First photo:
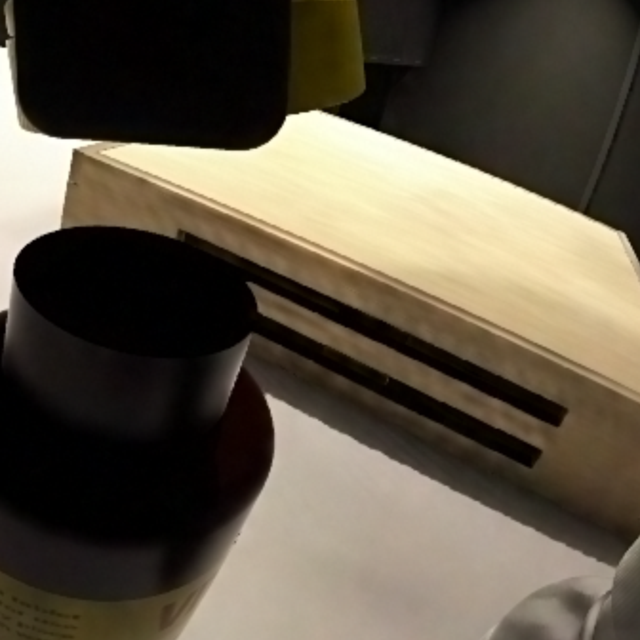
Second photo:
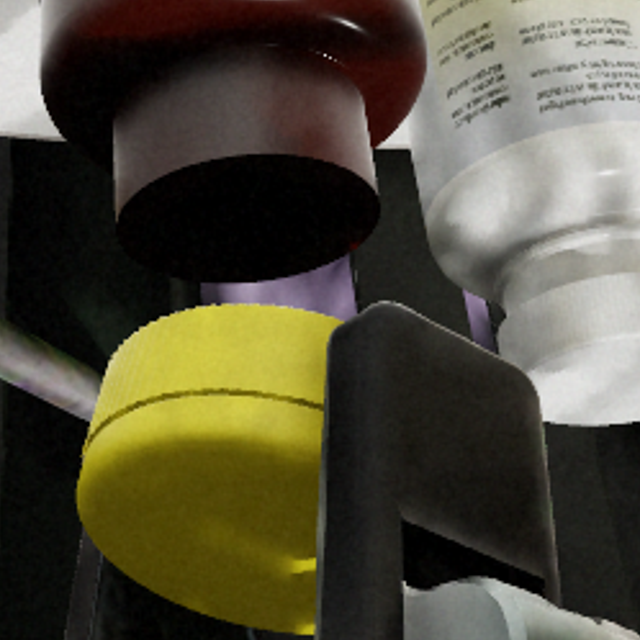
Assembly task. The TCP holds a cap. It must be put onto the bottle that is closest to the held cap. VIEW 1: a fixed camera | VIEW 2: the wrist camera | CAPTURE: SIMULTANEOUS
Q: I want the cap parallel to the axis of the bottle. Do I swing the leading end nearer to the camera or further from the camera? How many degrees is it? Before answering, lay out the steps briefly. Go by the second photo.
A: If it were straight, the cap would be seen about 70° from end-on
It's seen about 58° from end-on
Its back end leans 70 - 58 = 12° nearer to the camera, so its leading end points further from the camera
Answer: 12° nearer

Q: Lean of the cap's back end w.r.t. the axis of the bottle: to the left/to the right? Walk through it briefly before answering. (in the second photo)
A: Leading end at [284, 418]
10 mm back along its center line: [269, 504]
If it were straight, that would be at [293, 513]
The difference has a component of 23.4 px to the left
At about 9.67 px/mm, that's 23.4 / 9.67 = 2.4 mm
Its back end leans asin(2.4 / 10) = 14° that way, so its leading end points to the right
Answer: Left

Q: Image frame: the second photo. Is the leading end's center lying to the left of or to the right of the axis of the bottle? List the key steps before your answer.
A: Leading end at [284, 418], bottle at [248, 224]
Gap along the axis ≈ 24.1 mm
Pushed straight on, it lands at [264, 222]
Its miss has a component of 15.3 px to the right
Scale that way ≈ 8.28 px/mm
Offset = 15.3 / 8.28 = 1.8 mm
Answer: Right
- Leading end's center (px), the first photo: [191, 100]
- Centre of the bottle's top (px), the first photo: [138, 281]
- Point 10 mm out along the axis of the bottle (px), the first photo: [154, 211]
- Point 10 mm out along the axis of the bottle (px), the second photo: [256, 300]
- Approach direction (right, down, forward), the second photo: [-0.08, -0.78, 0.62]
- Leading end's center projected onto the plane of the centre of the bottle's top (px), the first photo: [150, 280]
